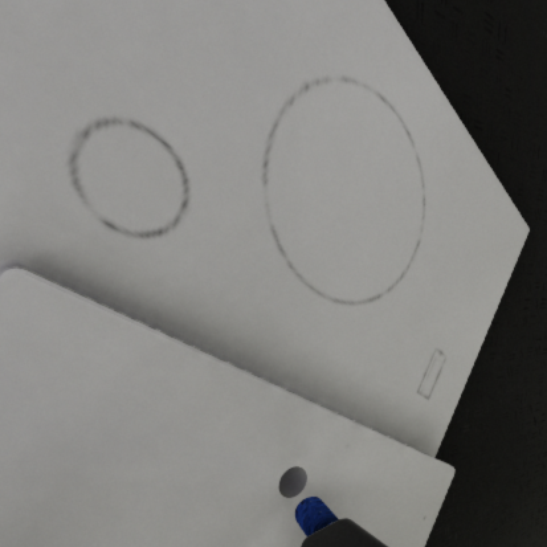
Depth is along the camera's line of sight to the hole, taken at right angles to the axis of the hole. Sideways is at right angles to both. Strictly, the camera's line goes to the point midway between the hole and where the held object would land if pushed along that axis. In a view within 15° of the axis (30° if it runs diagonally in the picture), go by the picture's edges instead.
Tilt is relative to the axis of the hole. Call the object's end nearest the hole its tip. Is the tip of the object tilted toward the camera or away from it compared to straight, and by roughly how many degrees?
Away from the camera, 16°
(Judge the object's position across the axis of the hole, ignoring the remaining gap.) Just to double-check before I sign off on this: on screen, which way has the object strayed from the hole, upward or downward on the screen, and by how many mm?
Downward, 3.6 mm
